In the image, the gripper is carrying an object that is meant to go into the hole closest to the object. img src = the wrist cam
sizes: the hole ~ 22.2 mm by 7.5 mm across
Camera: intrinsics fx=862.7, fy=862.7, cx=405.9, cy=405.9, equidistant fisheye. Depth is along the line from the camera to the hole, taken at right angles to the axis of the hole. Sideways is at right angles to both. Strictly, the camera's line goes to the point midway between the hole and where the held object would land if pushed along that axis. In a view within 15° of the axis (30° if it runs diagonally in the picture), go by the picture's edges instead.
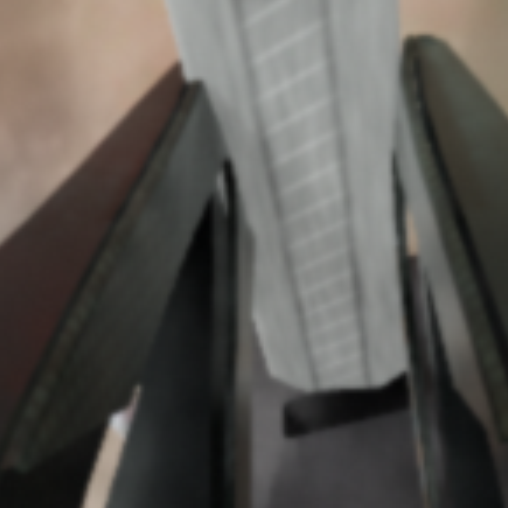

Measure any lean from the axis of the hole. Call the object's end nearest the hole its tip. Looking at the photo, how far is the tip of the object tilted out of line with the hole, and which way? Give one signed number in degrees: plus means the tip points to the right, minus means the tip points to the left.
-11°

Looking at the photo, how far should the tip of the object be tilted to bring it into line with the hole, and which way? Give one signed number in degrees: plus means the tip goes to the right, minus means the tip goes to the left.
11°

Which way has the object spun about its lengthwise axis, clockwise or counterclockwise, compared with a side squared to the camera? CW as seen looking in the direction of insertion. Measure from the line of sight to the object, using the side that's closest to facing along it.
Clockwise

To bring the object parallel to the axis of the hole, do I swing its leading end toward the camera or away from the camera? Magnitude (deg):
Toward, 13°

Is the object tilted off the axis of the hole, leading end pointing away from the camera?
Yes

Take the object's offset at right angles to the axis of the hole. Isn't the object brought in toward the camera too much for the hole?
No
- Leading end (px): x=343, y=374
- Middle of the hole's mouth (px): x=349, y=403
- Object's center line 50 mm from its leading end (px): x=306, y=127
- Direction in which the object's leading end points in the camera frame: [0.02, 0.49, 0.87]
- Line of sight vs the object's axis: 32°
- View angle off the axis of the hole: 41°
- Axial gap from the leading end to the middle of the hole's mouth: 3 mm
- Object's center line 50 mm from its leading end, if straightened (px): x=193, y=115
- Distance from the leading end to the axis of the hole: 3 mm
